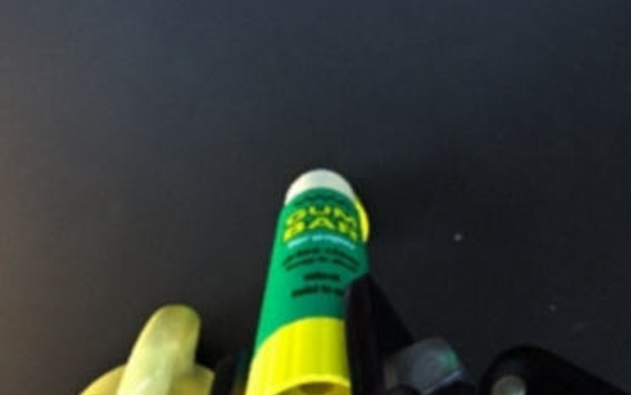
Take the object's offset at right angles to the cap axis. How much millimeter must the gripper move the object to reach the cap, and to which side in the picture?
5.5 mm to the right
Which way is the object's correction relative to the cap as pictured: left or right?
Right
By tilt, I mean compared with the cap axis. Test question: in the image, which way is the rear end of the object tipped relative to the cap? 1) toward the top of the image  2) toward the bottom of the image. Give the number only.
2
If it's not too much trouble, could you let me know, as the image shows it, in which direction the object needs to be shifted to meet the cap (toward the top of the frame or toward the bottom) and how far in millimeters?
Toward the bottom of the frame, 16.3 mm
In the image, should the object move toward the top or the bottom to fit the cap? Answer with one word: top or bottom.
bottom
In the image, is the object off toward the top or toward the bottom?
Top
